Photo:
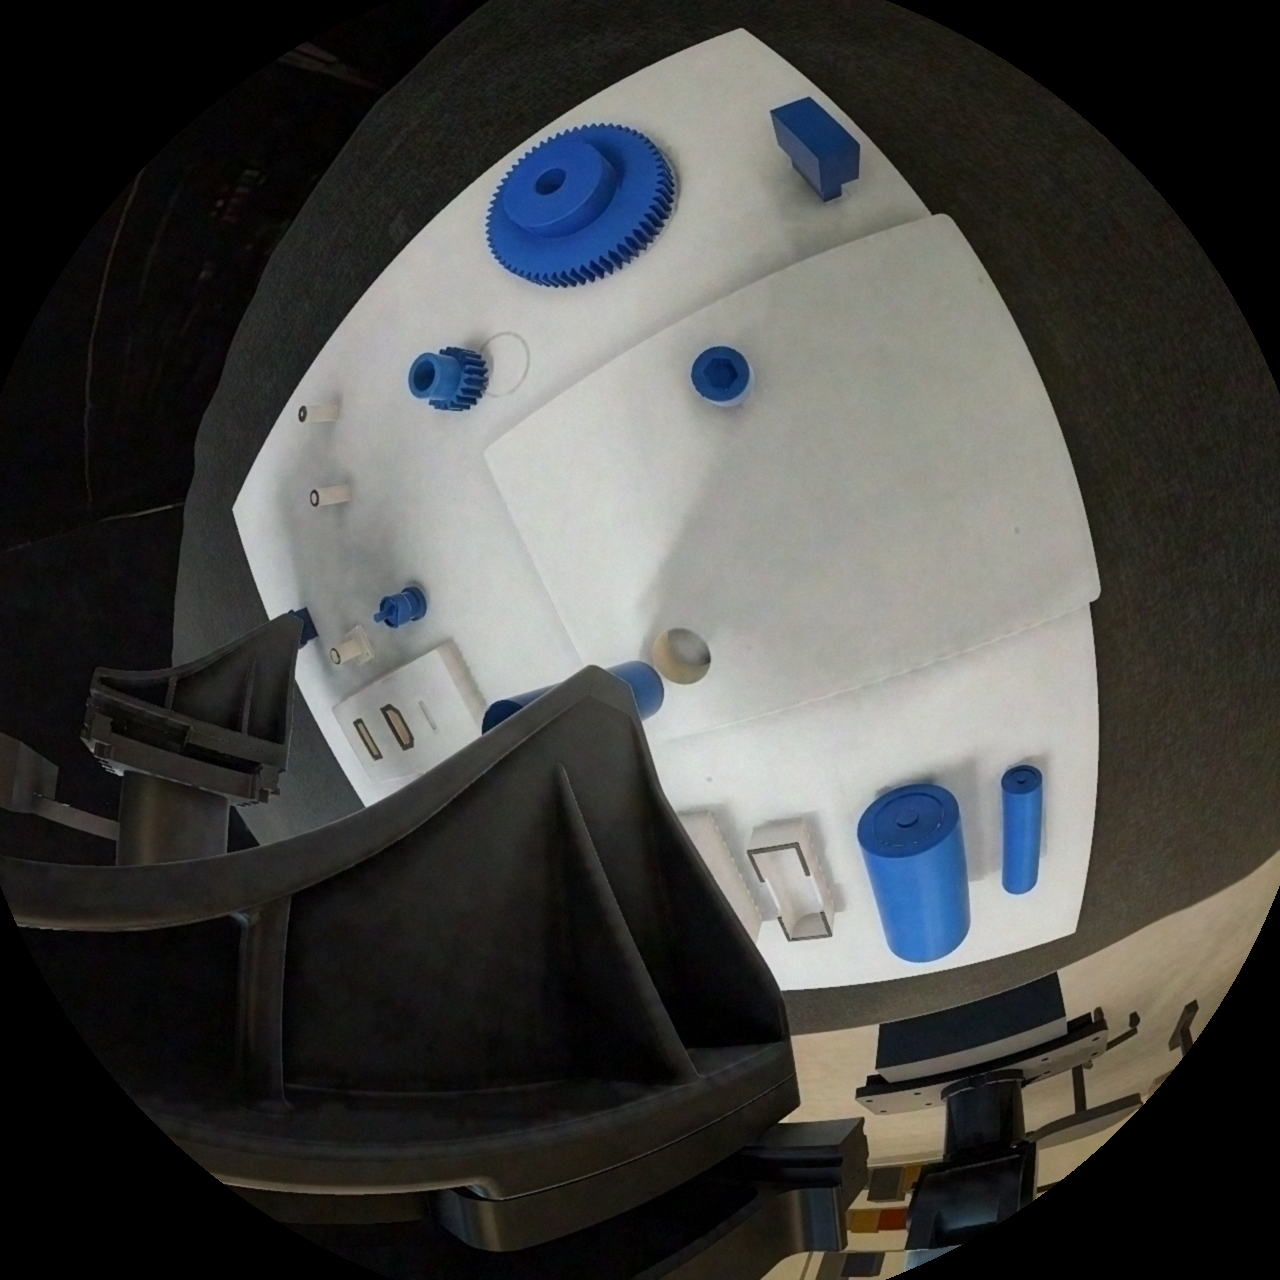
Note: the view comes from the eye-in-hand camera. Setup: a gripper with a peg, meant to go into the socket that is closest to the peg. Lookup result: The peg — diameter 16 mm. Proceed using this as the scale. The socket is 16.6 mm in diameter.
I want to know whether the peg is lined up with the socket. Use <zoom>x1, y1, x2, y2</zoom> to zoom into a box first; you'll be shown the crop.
<zoom>560, 560, 730, 730</zoom>
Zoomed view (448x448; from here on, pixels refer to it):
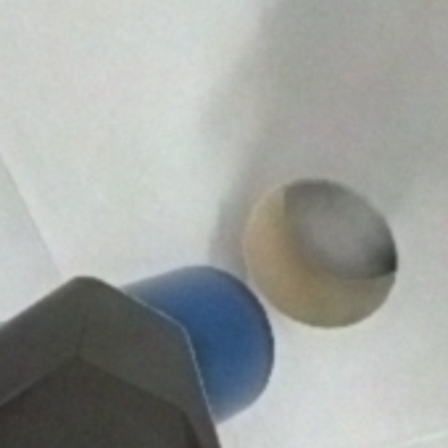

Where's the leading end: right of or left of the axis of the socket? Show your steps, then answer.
Leading end at [205, 342], socket at [319, 255]
Gap along the axis ≈ 12.2 mm
Pushed straight in, it lands at [246, 295]
Its miss has a component of 72.6 px left
Scale that way ≈ 8.93 px/mm
Offset = 72.6 / 8.93 = 8.1 mm
=> Left

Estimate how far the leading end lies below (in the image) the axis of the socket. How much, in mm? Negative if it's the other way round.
+6.0

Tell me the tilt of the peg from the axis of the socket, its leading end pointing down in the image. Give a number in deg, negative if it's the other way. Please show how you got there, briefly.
Leading end at [205, 342]
10 mm back along its center line: [155, 363]
If it were straight, that would be at [166, 386]
The difference has a component of 19.3 px up in the image
At about 9.32 px/mm, that's 19.3 / 9.32 = 2.1 mm
Its rear end leans asin(2.1 / 10) = 12° that way, so its leading end points down in the image
=> +12

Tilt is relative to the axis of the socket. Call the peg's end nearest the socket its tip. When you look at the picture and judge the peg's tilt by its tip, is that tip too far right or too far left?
The tip is too far right.

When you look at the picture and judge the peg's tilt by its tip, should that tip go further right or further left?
The tip should go further left.
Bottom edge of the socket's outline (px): [316, 327]
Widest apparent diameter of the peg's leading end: 158 px
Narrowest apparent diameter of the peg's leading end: 135 px
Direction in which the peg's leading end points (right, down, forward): [0.47, -0.11, 0.88]
